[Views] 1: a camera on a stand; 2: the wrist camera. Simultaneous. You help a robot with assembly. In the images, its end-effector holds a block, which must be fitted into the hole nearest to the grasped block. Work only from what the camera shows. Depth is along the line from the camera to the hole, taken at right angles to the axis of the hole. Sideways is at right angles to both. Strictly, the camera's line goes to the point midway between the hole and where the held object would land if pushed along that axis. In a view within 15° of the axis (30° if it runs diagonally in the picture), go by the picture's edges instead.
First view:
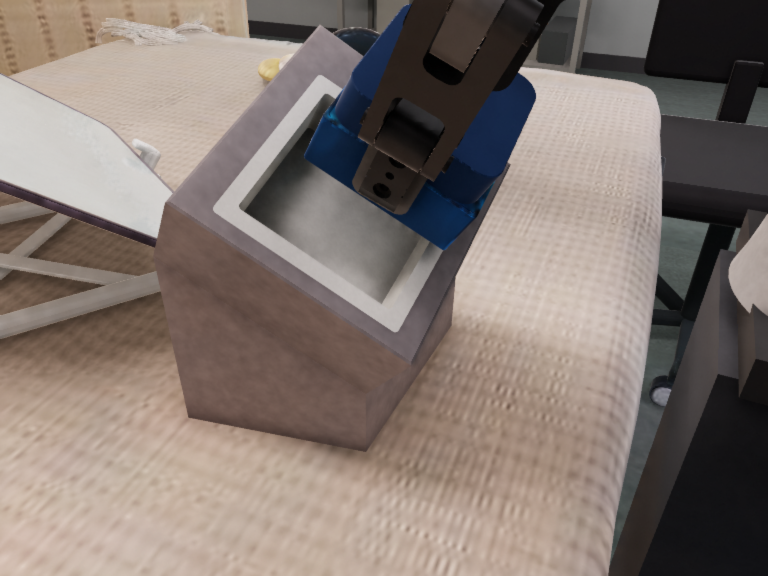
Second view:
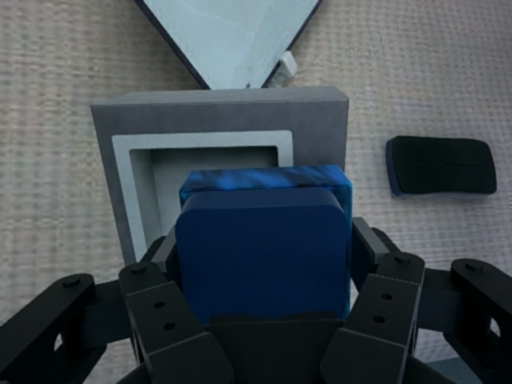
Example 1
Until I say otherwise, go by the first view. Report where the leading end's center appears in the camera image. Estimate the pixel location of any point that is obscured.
(409, 151)

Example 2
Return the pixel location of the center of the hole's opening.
(359, 194)

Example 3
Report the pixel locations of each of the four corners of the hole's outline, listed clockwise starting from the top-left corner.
(328, 88), (461, 184), (393, 312), (236, 206)

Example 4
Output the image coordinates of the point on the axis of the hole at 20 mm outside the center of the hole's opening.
(379, 167)

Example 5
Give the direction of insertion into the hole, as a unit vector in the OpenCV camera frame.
[-0.39, 0.36, 0.85]

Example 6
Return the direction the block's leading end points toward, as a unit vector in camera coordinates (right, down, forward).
[-0.38, 0.44, 0.81]

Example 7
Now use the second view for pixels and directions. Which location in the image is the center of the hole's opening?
(211, 214)

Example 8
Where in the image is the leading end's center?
(268, 233)

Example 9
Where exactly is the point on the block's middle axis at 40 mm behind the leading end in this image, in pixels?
(272, 284)

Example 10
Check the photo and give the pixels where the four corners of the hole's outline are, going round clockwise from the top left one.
(128, 148), (283, 145), (284, 273), (151, 272)

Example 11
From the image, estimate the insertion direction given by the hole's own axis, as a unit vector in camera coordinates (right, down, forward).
[0.07, -0.39, 0.92]

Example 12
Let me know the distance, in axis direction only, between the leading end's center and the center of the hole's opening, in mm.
5.2 mm

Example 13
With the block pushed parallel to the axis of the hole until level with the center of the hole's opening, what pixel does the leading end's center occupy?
(269, 228)

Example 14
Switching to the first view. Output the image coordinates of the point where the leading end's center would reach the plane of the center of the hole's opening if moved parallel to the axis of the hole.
(403, 158)

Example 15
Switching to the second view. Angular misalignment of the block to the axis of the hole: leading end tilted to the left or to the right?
Left

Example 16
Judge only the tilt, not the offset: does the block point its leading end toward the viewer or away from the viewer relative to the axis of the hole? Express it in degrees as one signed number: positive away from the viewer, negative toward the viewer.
+3.3

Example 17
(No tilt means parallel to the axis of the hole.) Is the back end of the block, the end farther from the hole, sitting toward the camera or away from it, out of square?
Toward the camera

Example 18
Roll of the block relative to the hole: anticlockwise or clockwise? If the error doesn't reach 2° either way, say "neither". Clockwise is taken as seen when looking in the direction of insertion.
neither

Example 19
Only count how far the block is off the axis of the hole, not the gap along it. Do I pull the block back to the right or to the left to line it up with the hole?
left

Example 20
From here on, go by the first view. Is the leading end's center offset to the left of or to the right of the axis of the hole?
Right

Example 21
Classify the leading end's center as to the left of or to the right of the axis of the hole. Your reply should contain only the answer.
Right
